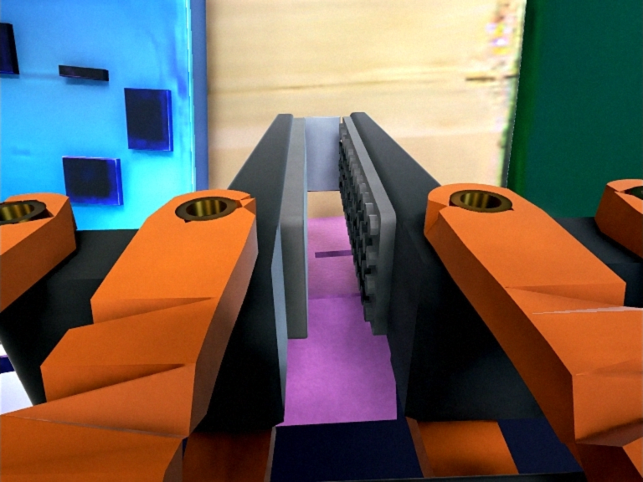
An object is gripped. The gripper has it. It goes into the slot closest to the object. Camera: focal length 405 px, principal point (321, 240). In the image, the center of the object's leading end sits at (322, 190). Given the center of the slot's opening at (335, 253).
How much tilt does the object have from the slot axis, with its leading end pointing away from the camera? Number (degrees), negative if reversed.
0
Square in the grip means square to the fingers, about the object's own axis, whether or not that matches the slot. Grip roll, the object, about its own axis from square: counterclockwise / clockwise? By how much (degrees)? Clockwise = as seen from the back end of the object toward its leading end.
Counterclockwise, 1°
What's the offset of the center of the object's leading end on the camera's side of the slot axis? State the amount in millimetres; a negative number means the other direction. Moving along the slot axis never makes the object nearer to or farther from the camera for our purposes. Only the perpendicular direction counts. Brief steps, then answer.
Leading end at (322, 190), slot at (335, 253)
Gap along the axis ≈ 20.2 mm
Pushed straight in, it lands at (327, 258)
Its miss has a component of 4.7 px closer to the camera
Scale that way ≈ 0.95 px/mm
Offset = 4.7 / 0.95 = 4.9 mm
=> 4.9
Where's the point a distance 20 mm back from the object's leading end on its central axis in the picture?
(321, 116)
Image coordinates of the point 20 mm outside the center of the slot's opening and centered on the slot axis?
(331, 188)
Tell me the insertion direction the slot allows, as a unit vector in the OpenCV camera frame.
[0.07, 0.97, 0.25]
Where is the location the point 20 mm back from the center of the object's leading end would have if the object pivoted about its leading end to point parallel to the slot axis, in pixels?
(317, 117)
